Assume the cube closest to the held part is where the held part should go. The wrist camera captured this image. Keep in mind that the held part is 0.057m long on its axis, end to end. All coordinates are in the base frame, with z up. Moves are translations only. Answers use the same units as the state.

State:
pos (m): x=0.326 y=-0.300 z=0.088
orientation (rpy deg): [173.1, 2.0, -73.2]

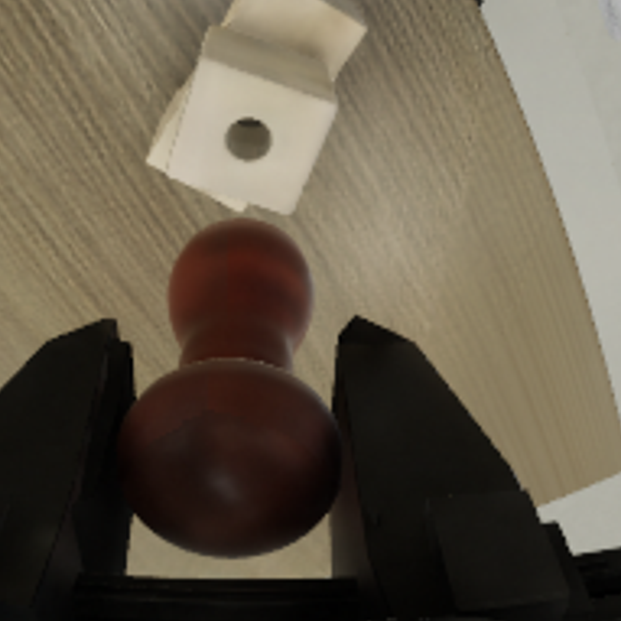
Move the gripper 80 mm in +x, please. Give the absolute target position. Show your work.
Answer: Now at x=0.326 y=-0.300 z=0.088
Move by x=0.080 y=0.000 z=0.000
x: 0.326 + 0.080 = 0.406
y: -0.300 + 0.000 = -0.300
z: 0.088 + 0.000 = 0.088
So: x=0.406 y=-0.300 z=0.088
